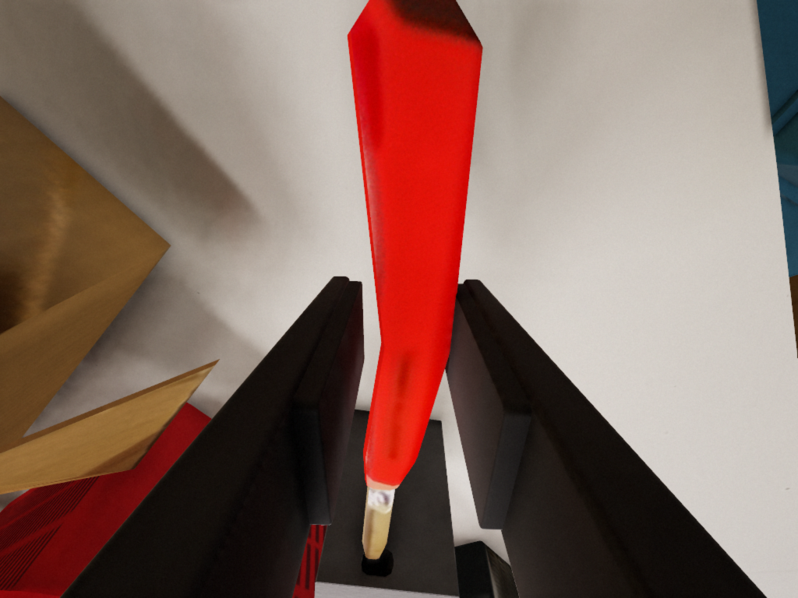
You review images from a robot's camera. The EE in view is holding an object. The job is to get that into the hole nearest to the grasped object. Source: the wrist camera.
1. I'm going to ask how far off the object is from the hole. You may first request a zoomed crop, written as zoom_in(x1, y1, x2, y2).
zoom_in(340, 490, 440, 590)
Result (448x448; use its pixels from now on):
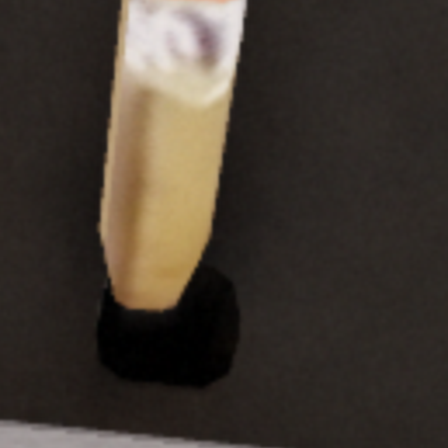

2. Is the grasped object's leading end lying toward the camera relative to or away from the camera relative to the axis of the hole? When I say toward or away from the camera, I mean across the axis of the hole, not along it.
Away

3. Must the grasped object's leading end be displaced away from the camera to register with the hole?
No

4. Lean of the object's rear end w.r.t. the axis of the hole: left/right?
Left

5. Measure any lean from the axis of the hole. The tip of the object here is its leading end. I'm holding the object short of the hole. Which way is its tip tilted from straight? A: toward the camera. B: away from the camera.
A

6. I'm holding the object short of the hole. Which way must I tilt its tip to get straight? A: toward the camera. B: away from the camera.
B
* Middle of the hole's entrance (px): (168, 320)
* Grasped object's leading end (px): (147, 282)
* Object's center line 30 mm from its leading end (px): (170, 56)
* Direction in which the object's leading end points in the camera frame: [-0.09, 0.91, 0.40]
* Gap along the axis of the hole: 1.1 mm
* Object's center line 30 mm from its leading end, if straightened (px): (193, 111)
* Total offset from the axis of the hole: 2.9 mm
